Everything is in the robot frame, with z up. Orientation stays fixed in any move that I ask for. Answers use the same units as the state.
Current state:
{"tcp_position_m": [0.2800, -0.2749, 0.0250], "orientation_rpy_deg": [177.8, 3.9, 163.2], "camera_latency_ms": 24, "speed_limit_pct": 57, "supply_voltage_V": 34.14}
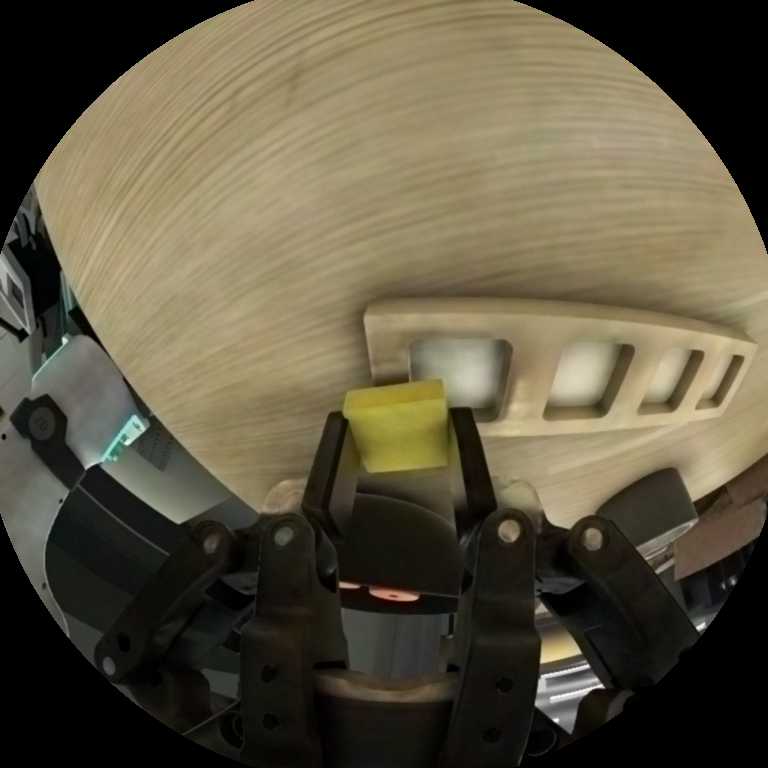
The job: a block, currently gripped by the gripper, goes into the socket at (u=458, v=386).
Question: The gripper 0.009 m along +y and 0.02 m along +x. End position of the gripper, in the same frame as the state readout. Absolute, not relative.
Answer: [0.3000, -0.2659, 0.0250]

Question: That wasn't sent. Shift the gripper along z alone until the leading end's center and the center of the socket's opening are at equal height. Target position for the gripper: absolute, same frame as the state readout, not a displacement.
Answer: [0.2800, -0.2749, 0.0184]
